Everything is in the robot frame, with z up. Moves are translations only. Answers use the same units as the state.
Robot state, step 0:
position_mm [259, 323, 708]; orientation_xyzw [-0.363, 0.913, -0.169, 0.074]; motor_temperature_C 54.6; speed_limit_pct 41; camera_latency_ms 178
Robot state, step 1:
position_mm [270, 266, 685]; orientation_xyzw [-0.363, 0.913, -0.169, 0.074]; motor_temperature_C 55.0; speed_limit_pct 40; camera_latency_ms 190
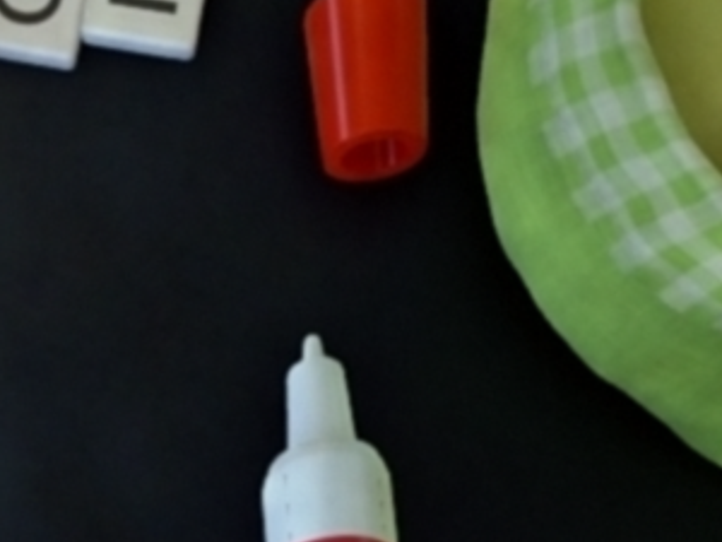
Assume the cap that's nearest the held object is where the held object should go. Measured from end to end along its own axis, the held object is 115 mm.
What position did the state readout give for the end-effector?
[270, 266, 685]

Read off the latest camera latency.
190 ms
